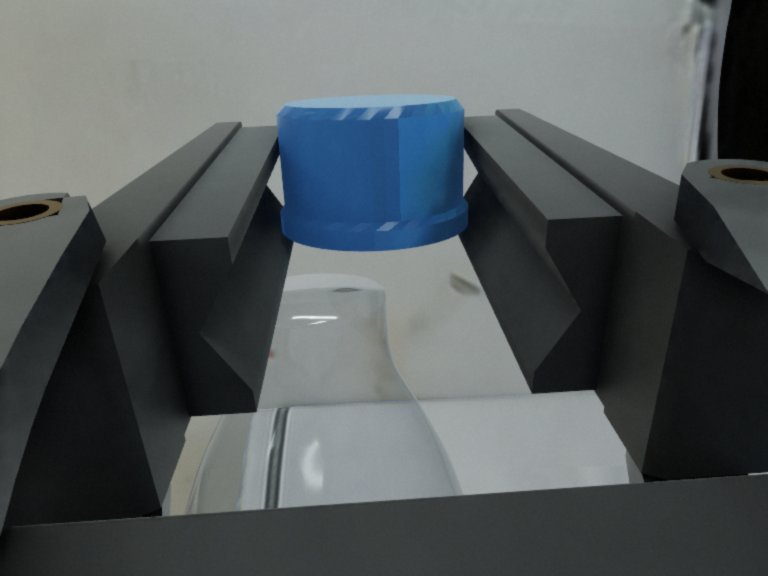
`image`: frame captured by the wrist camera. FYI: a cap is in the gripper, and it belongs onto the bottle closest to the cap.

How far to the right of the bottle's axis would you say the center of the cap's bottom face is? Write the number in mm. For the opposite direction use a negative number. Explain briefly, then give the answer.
Leading end at (374, 223), bottle at (311, 295)
Gap along the axis ≈ 11.1 mm
Pushed straight on, it lands at (377, 282)
Its miss has a component of 66.9 px to the right
Scale that way ≈ 5.6 px/mm
Offset = 66.9 / 5.6 = 11.9 mm
Answer: 11.9
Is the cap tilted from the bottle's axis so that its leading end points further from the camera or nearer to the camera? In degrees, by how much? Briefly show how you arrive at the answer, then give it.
If it were straight, the cap would be seen about 78° from end-on
It's seen about 75° from end-on
Its tail end leans 78 - 75 = 3° nearer to the camera, so its leading end points further from the camera
Answer: 3° further
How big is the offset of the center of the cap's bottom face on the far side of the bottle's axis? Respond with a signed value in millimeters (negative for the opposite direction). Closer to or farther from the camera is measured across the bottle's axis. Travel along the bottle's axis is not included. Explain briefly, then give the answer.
Leading end at (374, 223), bottle at (311, 295)
Gap along the axis ≈ 11.1 mm
Pushed straight on, it lands at (377, 282)
Its miss has a component of 8.5 px further from the camera
Scale that way ≈ 1.76 px/mm
Offset = 8.5 / 1.76 = 4.8 mm
Answer: 4.8
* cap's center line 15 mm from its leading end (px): (371, 136)
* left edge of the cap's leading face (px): (282, 228)
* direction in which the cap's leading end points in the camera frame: [0.03, 0.93, 0.37]
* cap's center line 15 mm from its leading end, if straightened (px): (371, 136)
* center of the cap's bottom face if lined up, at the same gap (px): (306, 233)
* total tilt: 3°
